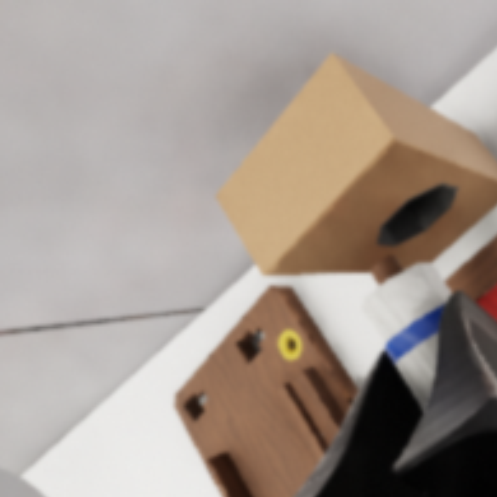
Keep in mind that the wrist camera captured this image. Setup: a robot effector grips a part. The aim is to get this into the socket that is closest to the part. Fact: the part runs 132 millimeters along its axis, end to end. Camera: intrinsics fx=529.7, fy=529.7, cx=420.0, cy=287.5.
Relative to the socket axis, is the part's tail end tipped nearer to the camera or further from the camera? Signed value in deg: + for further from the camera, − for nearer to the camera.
+4

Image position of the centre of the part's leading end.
[382, 263]

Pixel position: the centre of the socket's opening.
[417, 216]

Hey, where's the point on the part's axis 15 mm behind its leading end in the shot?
[408, 304]

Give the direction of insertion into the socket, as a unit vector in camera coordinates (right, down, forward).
[-0.55, -0.80, 0.25]

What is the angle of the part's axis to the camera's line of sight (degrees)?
75 degrees

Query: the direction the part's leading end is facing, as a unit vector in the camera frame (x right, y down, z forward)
[-0.53, -0.83, 0.18]

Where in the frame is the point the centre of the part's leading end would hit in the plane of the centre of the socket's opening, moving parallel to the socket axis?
[371, 247]

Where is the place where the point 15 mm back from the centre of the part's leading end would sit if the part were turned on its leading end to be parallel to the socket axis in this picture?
[408, 303]
